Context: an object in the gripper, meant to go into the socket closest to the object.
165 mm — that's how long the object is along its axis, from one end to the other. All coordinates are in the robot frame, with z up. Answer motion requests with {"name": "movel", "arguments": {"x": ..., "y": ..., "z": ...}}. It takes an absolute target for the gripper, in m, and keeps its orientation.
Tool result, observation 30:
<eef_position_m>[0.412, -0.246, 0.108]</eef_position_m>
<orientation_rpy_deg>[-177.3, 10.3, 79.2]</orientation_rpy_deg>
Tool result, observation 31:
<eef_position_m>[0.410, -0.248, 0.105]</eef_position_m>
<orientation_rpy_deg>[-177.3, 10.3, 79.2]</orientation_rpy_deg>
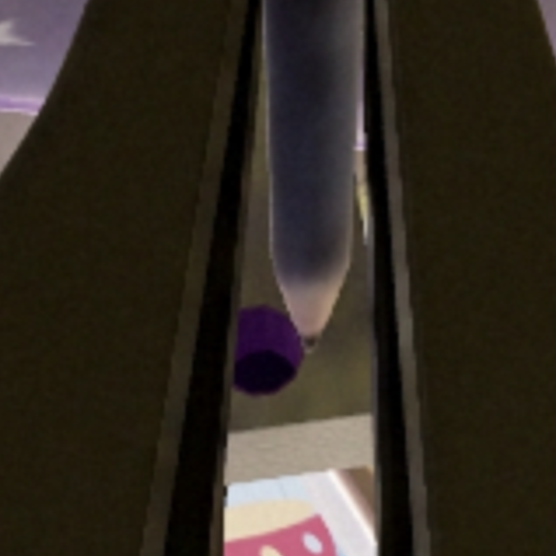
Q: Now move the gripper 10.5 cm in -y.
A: {"name": "movel", "arguments": {"x": 0.410, "y": -0.353, "z": 0.105}}
